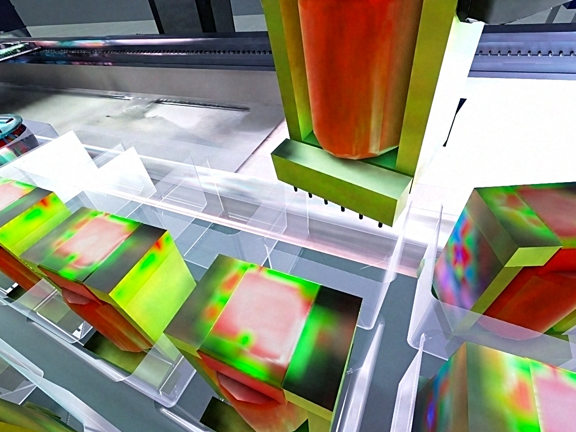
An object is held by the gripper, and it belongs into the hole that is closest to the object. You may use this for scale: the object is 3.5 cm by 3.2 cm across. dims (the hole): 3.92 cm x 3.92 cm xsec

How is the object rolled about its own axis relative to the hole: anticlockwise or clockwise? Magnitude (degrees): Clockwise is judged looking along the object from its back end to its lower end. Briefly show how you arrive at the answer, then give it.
Across its lower end, its midline runs from [324, 157] to [410, 185]
Matched to the hole, that would run from [319, 164] to [414, 177]
So it's rolled about 14° clockwise
Final answer: 14° clockwise
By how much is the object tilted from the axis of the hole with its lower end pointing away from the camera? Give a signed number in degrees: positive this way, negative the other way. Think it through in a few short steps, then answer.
If it were straight, the object would be seen about 56° from end-on
It's seen about 47° from end-on
Its back end leans 56 - 47 = 9° nearer to the camera, so its lower end points further from the camera
Final answer: 9
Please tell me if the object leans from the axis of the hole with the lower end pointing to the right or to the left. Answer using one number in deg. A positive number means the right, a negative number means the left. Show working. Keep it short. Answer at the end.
Lower end at [363, 170]
30 mm back along its center line: [369, 56]
If it were straight, that would be at [381, 45]
The difference has a component of 11.4 px to the left
At about 5.3 px/mm, that's 11.4 / 5.3 = 2.2 mm
Its back end leans asin(2.2 / 30) = 4° that way, so its lower end points to the right
Final answer: 4
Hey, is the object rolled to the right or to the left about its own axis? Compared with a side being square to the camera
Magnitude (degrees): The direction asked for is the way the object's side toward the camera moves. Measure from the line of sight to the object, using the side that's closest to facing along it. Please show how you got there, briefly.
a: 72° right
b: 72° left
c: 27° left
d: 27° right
Across its lower end, its midline runs from [324, 157] to [410, 185]
Square to the camera, that would run from [317, 171] to [415, 169]
So it's rolled about 27° to the left
Final answer: c
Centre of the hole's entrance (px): [340, 217]
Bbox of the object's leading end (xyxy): [294, 127, 435, 228]
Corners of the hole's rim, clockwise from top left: [306, 172], [415, 193], [393, 285], [257, 243]
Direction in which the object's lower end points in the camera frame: [0.22, 0.58, 0.79]
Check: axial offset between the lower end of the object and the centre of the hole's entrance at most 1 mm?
No
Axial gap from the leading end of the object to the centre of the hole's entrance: 18.3 mm
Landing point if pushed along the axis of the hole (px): [356, 218]
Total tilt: 10°
